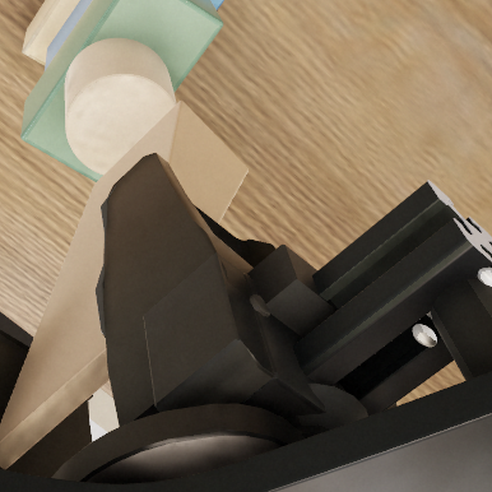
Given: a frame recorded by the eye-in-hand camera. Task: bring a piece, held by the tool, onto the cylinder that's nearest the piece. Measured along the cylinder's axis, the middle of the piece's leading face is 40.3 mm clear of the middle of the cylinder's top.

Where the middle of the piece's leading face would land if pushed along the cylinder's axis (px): [152, 106]
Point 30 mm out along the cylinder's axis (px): [130, 178]

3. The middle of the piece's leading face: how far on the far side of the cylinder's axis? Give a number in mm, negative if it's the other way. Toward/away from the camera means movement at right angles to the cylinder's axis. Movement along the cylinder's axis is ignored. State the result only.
-4.5

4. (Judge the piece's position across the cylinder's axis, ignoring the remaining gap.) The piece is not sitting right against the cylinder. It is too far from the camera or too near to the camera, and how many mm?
Too near to the camera, by 4.5 mm.

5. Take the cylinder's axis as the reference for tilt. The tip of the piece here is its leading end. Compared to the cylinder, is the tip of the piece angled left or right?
Right.

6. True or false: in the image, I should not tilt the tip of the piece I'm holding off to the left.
False
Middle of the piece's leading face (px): [167, 173]

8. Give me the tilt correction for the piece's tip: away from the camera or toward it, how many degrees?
Toward the camera, 10°

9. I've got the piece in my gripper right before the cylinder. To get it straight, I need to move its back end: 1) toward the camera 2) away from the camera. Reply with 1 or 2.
2
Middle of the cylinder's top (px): [123, 127]

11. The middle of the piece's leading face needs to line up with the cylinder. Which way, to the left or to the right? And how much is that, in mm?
8.2 mm left
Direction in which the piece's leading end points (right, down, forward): [0.23, -0.24, 0.94]

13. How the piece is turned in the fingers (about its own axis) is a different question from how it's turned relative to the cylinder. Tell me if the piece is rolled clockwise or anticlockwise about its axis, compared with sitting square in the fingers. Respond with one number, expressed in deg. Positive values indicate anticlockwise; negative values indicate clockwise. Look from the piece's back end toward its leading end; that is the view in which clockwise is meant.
1
